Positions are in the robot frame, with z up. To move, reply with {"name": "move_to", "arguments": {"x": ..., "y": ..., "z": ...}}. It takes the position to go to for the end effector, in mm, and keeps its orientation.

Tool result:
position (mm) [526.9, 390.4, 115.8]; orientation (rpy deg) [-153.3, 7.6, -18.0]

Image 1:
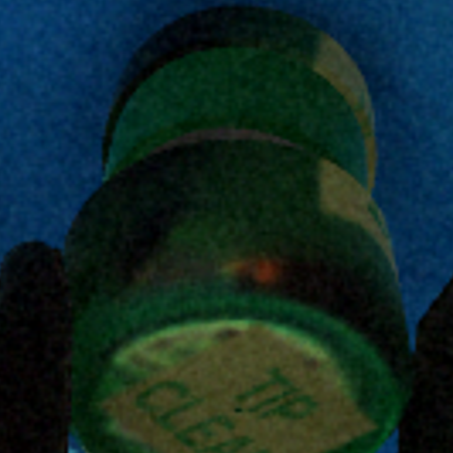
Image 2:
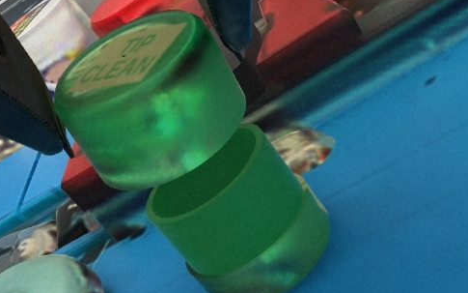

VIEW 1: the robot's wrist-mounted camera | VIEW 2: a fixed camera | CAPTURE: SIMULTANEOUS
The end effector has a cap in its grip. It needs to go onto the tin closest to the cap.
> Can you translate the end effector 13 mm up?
{"name": "move_to", "arguments": {"x": 526.9, "y": 390.4, "z": 128.8}}
